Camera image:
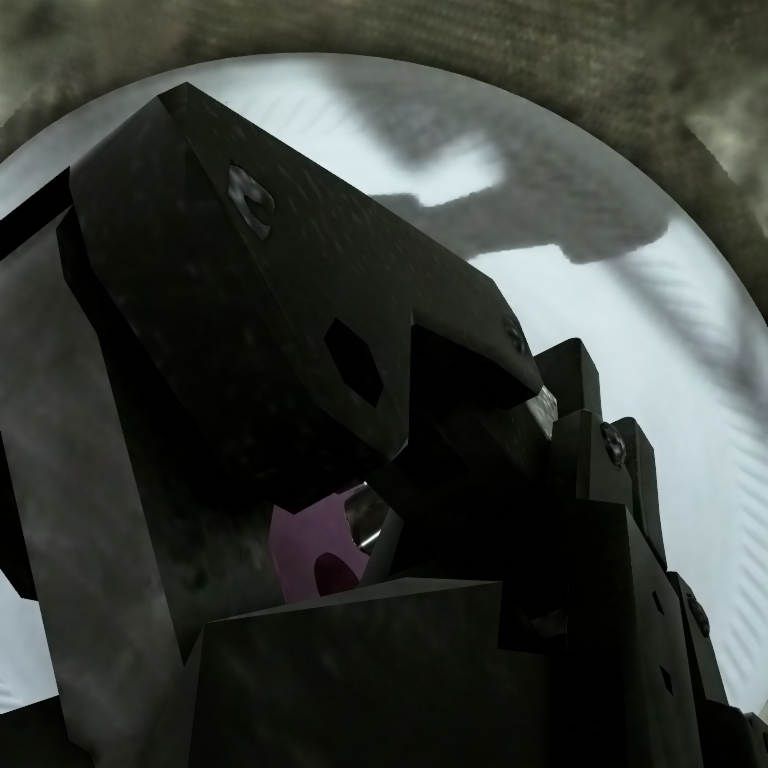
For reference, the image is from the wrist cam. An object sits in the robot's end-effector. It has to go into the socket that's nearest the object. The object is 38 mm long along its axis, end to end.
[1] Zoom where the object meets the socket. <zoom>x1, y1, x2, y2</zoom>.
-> <zoom>180, 430, 480, 730</zoom>
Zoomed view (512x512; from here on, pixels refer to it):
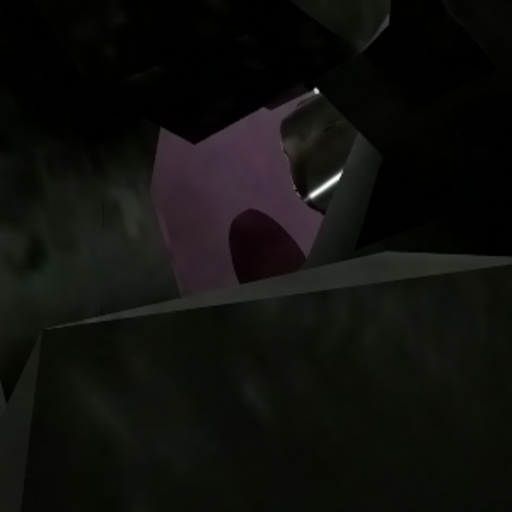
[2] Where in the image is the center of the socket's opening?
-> (278, 278)
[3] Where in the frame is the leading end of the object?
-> (321, 166)
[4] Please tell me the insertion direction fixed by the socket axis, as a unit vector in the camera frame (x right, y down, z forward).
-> [-0.80, 0.53, 0.28]
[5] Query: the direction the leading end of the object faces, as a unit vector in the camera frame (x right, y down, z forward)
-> [-0.80, 0.46, 0.40]
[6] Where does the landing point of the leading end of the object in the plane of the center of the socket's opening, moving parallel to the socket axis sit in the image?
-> (243, 214)
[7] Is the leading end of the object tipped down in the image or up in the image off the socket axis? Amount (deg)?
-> up, 5 degrees
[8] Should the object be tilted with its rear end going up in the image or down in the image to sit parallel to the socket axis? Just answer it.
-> up
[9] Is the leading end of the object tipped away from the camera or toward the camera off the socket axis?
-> away
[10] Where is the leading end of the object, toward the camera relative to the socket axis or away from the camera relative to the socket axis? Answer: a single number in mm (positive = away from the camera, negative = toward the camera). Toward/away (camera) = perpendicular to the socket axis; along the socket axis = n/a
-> 0.3
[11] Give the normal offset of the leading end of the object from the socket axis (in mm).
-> 7.8 mm
